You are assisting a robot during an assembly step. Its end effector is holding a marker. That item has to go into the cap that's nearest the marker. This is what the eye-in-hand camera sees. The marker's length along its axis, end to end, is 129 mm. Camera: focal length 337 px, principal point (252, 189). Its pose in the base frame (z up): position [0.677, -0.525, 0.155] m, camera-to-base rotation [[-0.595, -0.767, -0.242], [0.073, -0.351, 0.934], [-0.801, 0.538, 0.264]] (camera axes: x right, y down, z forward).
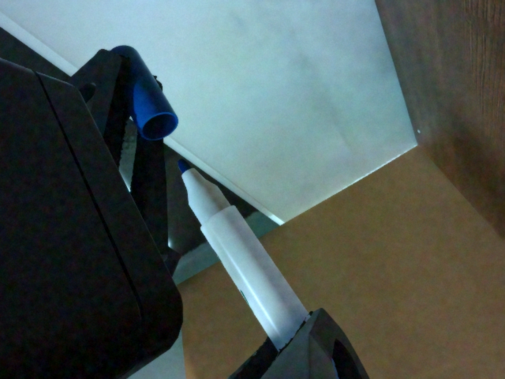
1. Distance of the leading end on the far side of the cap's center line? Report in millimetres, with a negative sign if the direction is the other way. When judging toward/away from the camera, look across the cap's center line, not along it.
8.3
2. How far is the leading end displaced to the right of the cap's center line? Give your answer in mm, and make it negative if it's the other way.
0.5
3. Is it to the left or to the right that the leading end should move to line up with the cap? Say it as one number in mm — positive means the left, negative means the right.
0.5
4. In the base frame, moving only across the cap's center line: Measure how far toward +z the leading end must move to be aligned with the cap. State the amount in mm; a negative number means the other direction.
-2.9
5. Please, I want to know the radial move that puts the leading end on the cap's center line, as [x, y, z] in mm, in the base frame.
[4.5, -6.4, -2.9]
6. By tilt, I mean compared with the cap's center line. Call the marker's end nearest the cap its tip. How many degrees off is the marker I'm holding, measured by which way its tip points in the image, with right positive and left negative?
-4°
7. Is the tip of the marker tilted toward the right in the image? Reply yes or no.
no
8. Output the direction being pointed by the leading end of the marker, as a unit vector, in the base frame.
[0.90, 0.43, 0.07]
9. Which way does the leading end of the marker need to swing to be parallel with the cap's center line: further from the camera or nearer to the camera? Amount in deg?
Further, 8°
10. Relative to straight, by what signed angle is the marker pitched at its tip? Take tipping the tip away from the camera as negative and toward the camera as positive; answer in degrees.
+8°
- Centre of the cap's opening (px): (159, 126)
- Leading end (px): (179, 159)
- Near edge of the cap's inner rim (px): (154, 116)
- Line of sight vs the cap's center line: 54°
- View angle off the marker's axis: 68°
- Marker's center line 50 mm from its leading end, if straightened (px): (242, 272)
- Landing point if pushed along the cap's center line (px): (167, 137)
